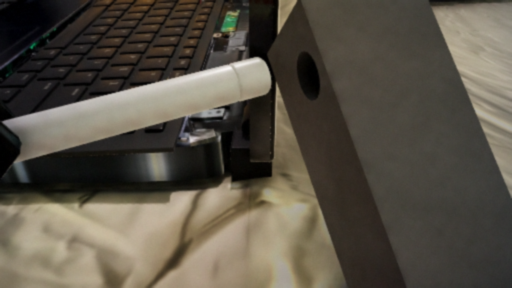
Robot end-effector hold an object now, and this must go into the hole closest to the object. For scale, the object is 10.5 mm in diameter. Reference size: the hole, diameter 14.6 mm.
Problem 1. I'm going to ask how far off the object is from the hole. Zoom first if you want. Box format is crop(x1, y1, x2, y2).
crop(130, 0, 360, 230)
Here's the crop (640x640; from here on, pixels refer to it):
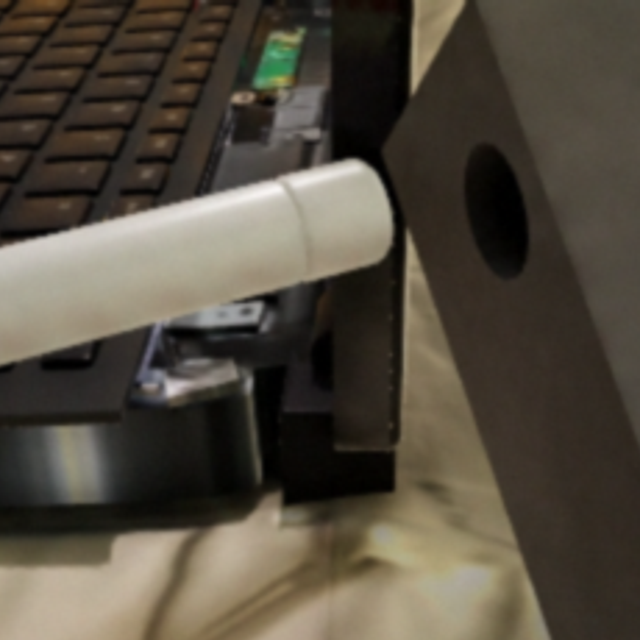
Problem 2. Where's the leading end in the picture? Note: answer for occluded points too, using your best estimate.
(377, 207)
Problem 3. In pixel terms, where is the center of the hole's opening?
(495, 212)
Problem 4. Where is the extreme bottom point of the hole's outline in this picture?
(510, 281)
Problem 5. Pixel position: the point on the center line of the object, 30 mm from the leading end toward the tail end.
(83, 284)
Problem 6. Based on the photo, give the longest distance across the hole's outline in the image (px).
141 px
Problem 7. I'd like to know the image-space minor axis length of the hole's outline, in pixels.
58 px
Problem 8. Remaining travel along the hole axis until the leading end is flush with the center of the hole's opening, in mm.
14 mm
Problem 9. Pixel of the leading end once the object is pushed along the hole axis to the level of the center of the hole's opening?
(503, 178)
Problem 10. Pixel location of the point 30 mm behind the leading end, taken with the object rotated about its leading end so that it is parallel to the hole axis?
(81, 275)
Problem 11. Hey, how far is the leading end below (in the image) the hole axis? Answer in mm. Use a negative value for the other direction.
-3
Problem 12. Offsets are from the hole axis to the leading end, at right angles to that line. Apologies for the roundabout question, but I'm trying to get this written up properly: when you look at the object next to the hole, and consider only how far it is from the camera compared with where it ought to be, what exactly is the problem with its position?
It's too close to the camera
